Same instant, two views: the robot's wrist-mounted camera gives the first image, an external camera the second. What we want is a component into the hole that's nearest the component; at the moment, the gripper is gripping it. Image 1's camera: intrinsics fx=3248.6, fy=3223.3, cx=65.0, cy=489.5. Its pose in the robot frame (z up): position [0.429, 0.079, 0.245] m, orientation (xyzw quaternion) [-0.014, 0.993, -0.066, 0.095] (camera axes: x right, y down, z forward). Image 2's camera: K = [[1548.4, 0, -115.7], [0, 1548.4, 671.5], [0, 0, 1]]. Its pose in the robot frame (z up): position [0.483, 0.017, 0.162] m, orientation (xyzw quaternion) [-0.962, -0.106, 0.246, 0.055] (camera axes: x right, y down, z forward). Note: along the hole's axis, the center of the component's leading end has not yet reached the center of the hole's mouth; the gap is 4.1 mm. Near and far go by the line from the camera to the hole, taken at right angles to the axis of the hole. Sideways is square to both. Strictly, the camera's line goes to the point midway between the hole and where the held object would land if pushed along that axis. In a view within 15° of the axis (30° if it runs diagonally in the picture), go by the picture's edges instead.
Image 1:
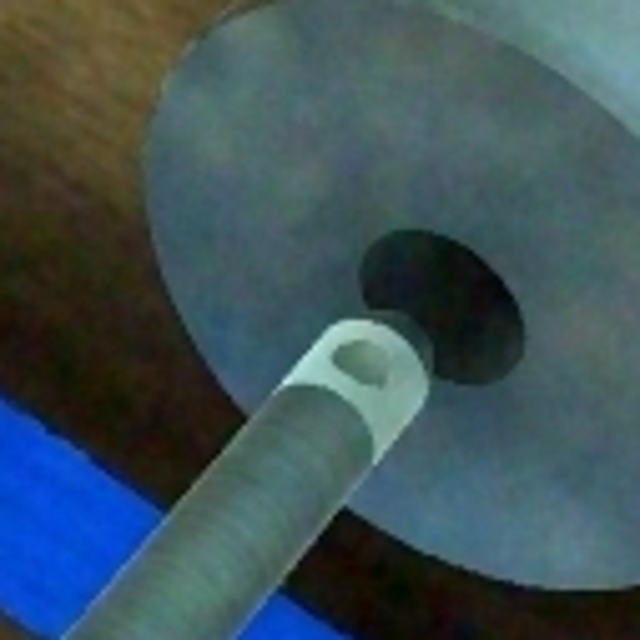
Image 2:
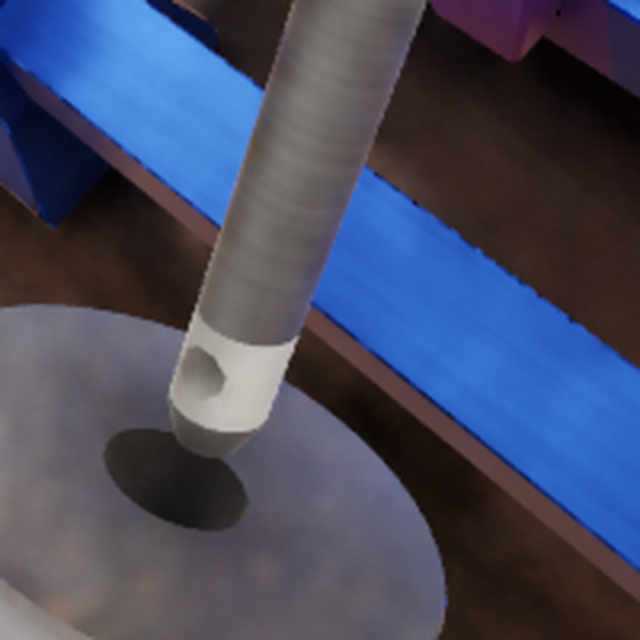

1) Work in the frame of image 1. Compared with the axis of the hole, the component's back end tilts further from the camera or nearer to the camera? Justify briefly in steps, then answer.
If it were straight, the component would be seen about 50° from end-on
It's seen about 41° from end-on
Its back end leans 50 - 41 = 9° nearer to the camera, so its leading end points further from the camera
Answer: Nearer

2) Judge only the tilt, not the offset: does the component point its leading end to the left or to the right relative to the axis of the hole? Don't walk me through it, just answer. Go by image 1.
Left
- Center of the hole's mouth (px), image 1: (441, 308)
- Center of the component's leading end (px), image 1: (396, 341)
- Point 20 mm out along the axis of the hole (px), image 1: (257, 510)
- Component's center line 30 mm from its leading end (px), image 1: (154, 632)
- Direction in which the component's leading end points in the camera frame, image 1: [0.49, -0.54, 0.68]
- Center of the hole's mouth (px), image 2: (176, 478)
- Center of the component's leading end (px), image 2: (205, 439)
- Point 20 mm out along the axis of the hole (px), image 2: (304, 240)
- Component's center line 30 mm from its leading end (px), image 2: (350, 27)
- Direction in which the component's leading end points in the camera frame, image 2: [-0.12, 0.67, 0.73]
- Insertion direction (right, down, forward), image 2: [-0.28, 0.68, 0.68]
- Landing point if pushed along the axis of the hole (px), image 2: (181, 483)
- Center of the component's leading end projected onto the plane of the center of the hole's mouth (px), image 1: (433, 301)
